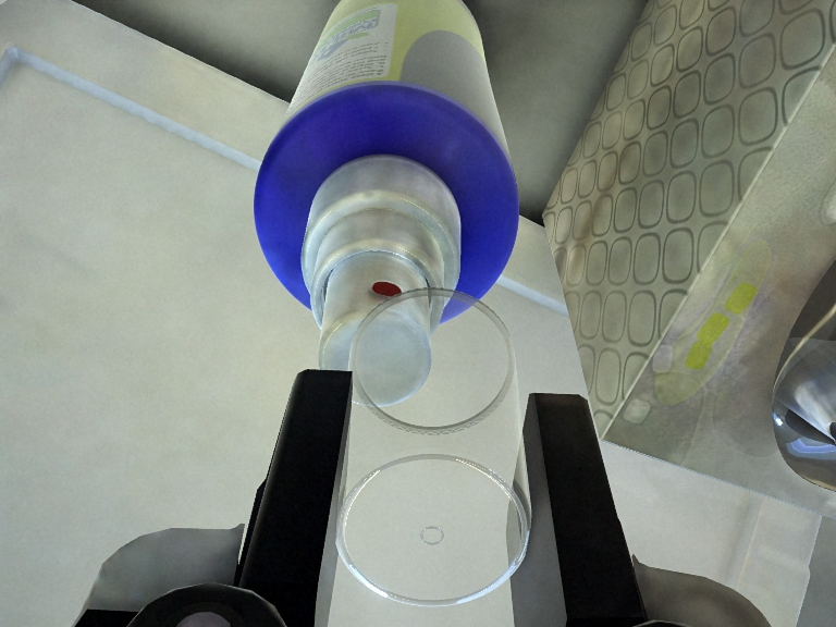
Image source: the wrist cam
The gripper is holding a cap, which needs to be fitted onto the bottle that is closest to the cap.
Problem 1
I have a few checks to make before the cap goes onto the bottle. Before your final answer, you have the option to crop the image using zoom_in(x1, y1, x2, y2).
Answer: zoom_in(200, 207, 620, 627)
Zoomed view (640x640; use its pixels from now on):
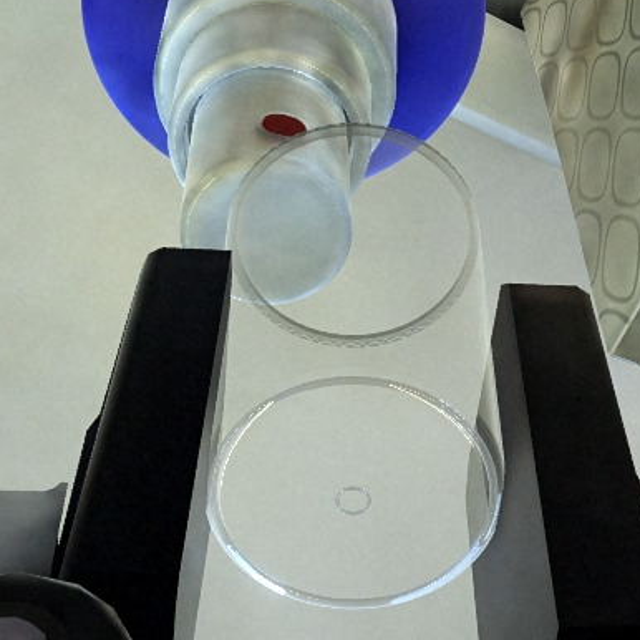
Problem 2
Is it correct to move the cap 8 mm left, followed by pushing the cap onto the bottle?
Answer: Yes. It's already straight, so go ahead.
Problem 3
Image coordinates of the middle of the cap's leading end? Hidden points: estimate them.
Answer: (353, 236)
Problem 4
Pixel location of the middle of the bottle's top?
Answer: (265, 236)
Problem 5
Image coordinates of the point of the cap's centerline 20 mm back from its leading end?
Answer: (353, 361)
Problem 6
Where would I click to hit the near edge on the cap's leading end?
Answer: (359, 122)
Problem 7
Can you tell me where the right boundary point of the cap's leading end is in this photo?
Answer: (478, 242)
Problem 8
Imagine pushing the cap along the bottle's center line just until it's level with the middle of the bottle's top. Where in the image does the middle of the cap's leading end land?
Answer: (352, 231)
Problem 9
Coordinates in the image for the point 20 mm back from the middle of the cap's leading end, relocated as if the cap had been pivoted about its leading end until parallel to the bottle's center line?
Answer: (354, 366)
